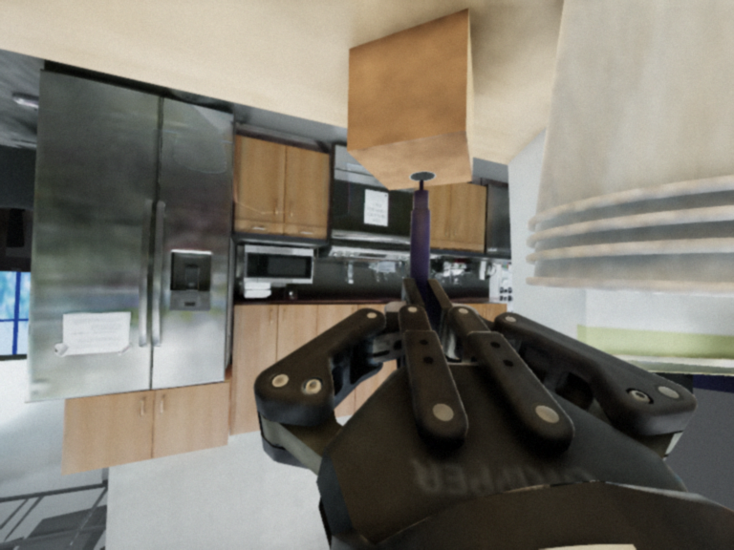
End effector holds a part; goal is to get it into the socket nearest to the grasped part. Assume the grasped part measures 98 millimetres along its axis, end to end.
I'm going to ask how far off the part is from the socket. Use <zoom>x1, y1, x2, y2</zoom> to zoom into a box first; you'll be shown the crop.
<zoom>350, 150, 470, 270</zoom>
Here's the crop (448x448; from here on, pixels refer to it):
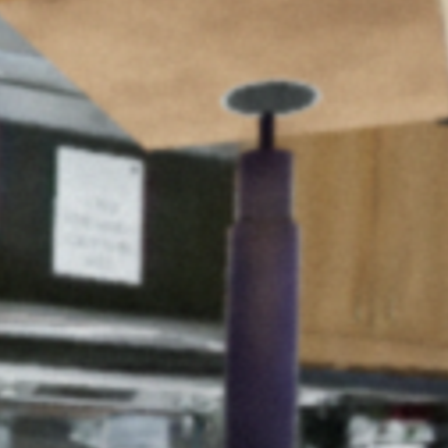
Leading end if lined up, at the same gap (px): x=270, y=104

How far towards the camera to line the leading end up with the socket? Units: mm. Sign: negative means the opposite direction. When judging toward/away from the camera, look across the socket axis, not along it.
3.3

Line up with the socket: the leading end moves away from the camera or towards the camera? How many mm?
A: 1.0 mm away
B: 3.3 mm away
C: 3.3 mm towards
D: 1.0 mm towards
C
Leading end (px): x=267, y=111
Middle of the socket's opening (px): x=270, y=99
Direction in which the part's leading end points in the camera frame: [0.03, -1.00, 0.02]
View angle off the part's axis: 70°

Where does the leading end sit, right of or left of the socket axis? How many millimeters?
Left, 0.5 mm
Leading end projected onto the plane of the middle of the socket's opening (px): x=267, y=106
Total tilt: 1°
